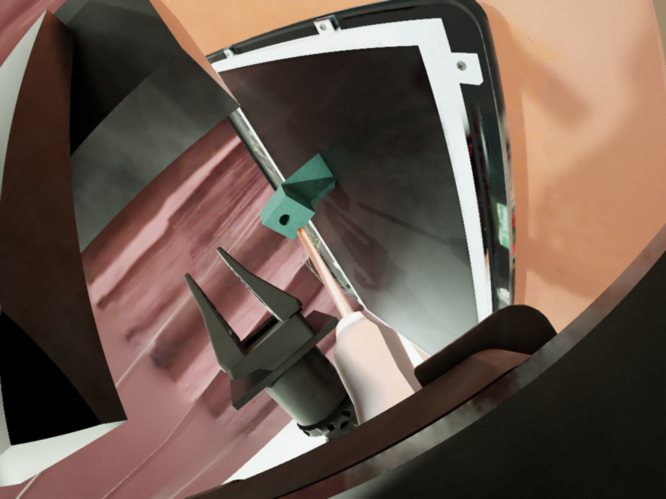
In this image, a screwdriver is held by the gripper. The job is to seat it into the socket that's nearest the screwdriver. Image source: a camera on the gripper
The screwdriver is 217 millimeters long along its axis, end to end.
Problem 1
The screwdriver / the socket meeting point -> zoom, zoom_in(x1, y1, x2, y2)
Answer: zoom_in(230, 170, 330, 270)
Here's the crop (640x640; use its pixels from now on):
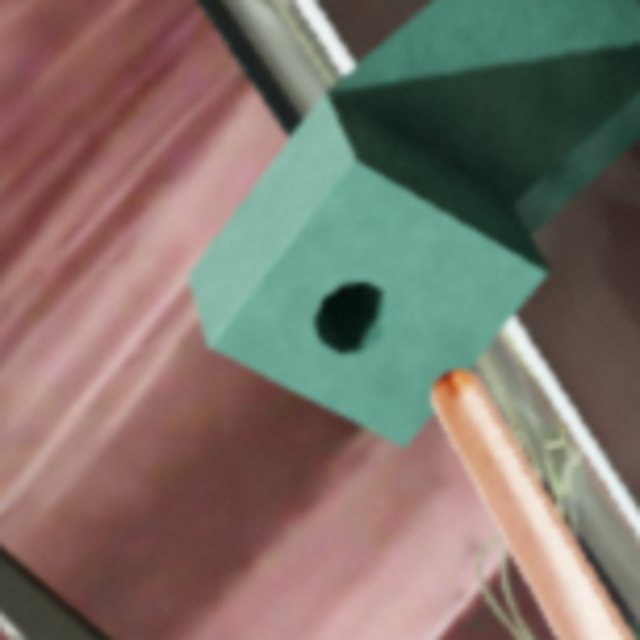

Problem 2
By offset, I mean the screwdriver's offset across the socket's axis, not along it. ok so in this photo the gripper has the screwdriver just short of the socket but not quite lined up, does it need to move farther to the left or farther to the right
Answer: farther to the left

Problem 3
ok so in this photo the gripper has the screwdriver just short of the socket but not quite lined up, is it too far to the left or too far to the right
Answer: too far to the right

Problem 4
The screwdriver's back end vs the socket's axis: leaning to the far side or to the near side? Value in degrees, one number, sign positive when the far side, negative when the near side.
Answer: -7
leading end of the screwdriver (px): (456, 393)
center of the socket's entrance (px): (353, 317)
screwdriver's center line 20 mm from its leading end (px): (497, 475)
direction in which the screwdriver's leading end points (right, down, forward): [-0.29, -0.47, 0.83]
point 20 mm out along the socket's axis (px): (389, 407)
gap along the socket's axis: 22 mm
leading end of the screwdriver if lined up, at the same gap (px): (392, 415)
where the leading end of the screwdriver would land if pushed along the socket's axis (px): (413, 297)
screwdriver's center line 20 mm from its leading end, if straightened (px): (502, 494)
